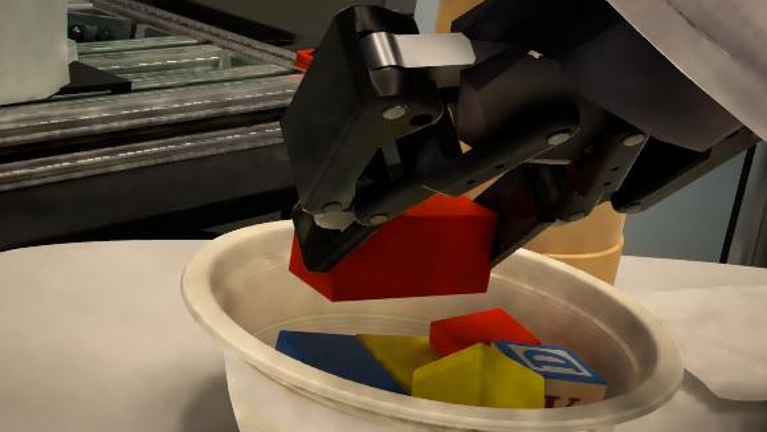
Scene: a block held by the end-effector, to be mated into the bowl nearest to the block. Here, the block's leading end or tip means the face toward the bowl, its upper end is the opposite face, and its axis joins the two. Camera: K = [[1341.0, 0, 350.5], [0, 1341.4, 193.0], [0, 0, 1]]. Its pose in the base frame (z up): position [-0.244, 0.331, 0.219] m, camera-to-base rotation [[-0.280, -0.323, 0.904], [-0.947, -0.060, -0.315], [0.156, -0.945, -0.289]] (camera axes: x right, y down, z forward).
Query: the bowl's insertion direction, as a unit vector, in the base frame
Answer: [0.00, 0.00, -1.00]
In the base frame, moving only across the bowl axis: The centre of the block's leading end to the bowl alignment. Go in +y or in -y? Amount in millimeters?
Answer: 10.7 mm -y
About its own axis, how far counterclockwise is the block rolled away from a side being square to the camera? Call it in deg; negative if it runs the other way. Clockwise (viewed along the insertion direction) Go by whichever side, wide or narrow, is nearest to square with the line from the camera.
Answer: 36.0
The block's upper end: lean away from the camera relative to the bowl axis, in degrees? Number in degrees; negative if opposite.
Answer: 2.0
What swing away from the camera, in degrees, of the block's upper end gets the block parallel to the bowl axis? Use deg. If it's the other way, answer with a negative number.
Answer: -2.0
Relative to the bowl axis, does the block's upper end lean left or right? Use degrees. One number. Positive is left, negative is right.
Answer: 0.4
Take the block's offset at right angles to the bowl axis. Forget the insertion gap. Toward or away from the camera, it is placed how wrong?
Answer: Too far away from the camera
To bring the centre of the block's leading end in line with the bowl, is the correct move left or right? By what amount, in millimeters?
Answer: 15.0 mm right
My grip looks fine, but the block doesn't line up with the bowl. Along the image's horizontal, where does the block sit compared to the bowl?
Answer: To the left of it.
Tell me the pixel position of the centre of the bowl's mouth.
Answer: (433, 303)
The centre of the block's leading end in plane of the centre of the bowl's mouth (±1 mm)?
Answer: Yes
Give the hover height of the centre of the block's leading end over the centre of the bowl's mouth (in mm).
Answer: 1.0
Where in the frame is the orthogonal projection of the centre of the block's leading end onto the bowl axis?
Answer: (433, 300)
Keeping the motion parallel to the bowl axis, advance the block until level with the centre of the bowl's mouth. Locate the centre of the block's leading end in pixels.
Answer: (388, 285)
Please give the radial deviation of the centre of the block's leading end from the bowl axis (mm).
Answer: 17.0
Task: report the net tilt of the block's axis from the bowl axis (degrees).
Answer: 2.1
